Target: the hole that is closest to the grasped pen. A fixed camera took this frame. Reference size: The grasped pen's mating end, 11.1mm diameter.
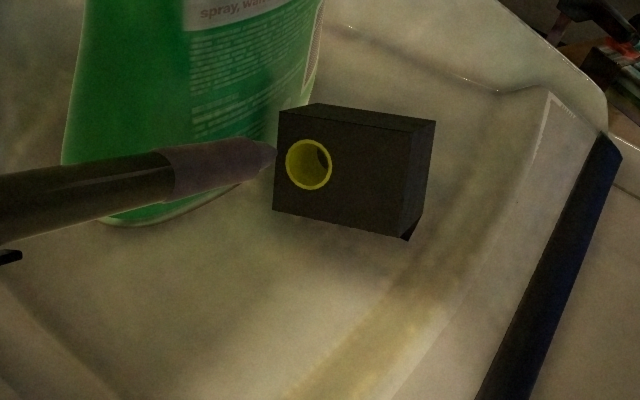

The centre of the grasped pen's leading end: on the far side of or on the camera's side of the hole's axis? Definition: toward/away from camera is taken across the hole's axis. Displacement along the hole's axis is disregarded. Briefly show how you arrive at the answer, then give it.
Leading end at (273, 152), hole at (308, 164)
Gap along the axis ≈ 14.3 mm
Pushed straight in, it lands at (296, 144)
Its miss has a component of 3.7 px away from the camera
Scale that way ≈ 3.16 px/mm
Offset = 3.7 / 3.16 = 1.2 mm
Answer: far side
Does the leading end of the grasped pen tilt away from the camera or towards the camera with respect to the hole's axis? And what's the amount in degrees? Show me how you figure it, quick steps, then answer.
If it were straight, the grasped pen would be seen about 29° from end-on
It's seen about 30° from end-on
Its tail end leans 30 - 29 = 1° away from the camera, so its leading end points towards the camera
Answer: towards, 1 deg
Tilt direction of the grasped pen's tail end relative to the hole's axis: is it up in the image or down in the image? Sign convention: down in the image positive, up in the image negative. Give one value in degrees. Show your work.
Leading end at (273, 152)
50 mm back along its center line: (147, 179)
If it were straight, that would be at (155, 193)
The difference has a component of 16.0 px up in the image
At about 5.24 px/mm, that's 16.0 / 5.24 = 3.1 mm
Its tail end leans asin(3.1 / 50) = 4° that way, so its leading end points down in the image
Answer: -4
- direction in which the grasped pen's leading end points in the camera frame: [0.42, -0.17, 0.89]
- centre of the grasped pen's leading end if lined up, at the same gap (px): (286, 174)
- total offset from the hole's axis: 6.7 mm
